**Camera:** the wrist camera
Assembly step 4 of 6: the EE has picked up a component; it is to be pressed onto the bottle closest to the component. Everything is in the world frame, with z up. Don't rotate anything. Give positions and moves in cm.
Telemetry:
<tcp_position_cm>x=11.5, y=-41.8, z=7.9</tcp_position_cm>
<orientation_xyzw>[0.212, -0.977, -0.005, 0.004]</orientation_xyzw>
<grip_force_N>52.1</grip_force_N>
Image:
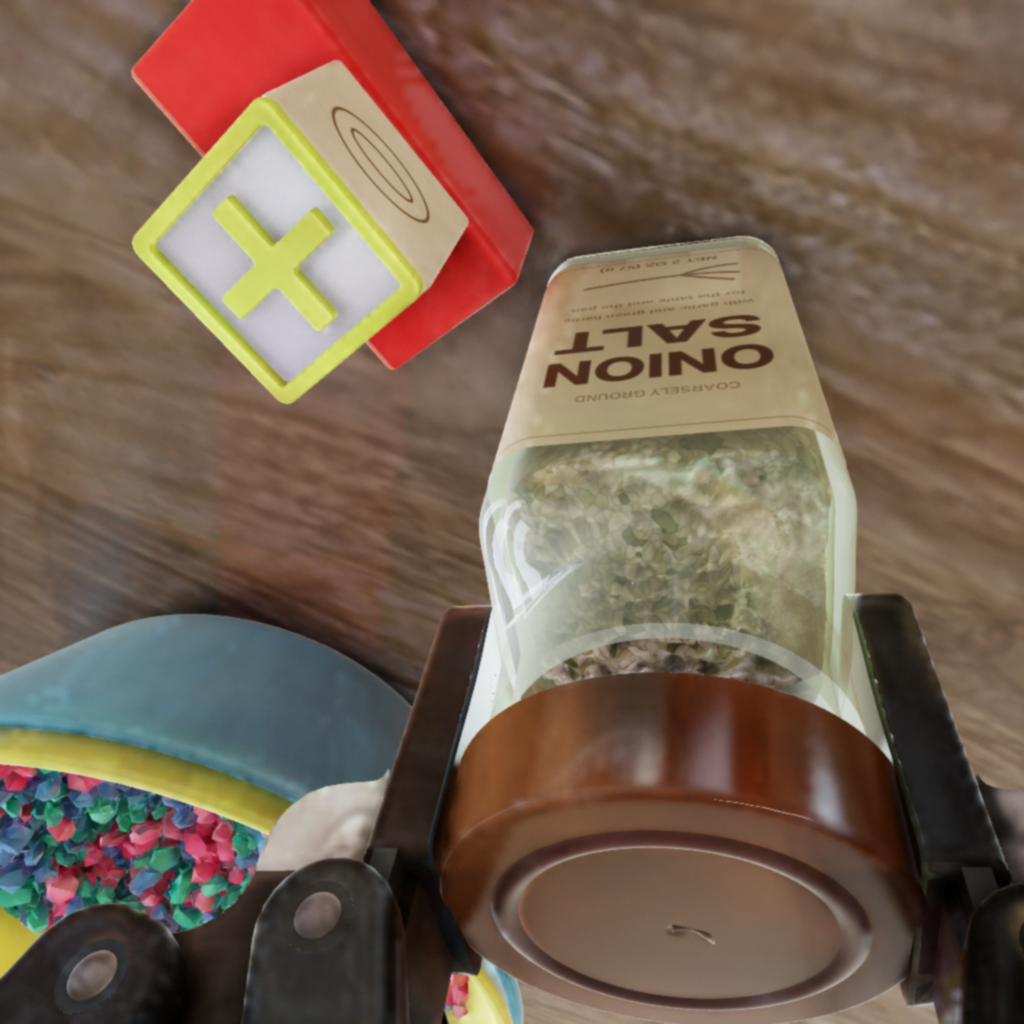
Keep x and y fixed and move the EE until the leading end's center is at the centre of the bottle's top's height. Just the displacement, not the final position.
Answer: x=0.0, y=0.0, z=-0.3

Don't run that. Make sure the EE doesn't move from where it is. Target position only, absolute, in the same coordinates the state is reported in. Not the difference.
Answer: x=11.5, y=-41.8, z=7.9

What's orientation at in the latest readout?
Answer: [0.212, -0.977, -0.005, 0.004]
